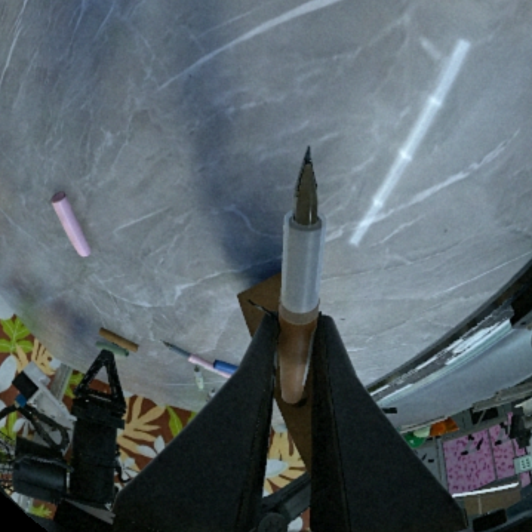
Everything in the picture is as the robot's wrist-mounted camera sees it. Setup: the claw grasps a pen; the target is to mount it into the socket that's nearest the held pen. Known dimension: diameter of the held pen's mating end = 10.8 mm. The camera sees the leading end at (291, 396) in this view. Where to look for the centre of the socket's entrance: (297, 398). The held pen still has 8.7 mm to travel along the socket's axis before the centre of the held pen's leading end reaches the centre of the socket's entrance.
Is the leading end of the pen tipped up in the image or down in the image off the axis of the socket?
Down
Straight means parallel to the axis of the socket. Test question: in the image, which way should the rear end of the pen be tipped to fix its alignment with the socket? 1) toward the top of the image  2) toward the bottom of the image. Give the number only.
2
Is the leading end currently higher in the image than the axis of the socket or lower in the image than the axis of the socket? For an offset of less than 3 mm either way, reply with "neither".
neither
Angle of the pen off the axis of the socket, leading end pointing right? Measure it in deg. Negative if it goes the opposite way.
-20
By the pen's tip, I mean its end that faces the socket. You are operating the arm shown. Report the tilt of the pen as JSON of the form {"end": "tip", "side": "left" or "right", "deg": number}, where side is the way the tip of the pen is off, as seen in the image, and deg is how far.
{"end": "tip", "side": "left", "deg": 20}
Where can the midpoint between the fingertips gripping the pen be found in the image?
(296, 329)
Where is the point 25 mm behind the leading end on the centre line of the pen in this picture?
(293, 377)
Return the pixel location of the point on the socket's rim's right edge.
(307, 397)
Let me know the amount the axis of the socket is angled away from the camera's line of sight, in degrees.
22
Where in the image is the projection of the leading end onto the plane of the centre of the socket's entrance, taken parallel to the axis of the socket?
(296, 399)
